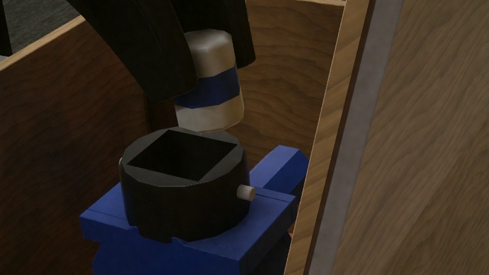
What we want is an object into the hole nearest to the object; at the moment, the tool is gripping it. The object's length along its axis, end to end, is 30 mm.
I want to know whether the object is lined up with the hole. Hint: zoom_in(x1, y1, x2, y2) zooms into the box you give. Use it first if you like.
zoom_in(90, 0, 350, 260)
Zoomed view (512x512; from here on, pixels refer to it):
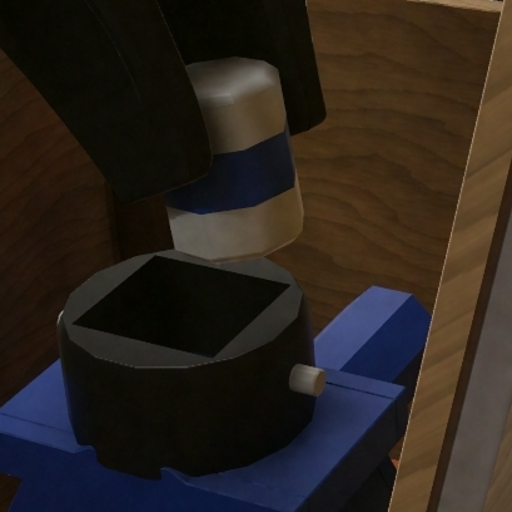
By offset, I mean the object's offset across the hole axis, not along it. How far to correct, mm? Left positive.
11.6 mm
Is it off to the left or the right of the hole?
right
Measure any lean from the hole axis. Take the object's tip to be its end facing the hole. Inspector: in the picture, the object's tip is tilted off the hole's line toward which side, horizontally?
Right
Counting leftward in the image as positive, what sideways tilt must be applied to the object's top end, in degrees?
-6°
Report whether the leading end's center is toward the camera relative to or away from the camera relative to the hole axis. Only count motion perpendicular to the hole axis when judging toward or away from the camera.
Toward
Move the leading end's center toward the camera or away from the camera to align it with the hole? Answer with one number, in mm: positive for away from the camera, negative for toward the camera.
+12.3
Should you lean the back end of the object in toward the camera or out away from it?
toward
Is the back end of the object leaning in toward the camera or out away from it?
away
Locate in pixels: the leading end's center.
[242, 240]
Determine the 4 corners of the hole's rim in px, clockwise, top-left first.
[70, 324], [155, 254], [292, 284], [212, 358]
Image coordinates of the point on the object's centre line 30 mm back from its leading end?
[209, 75]
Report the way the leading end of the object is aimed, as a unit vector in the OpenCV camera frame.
[0.17, 0.91, 0.38]
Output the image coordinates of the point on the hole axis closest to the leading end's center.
[172, 215]
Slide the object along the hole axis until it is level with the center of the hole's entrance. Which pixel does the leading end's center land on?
[250, 331]
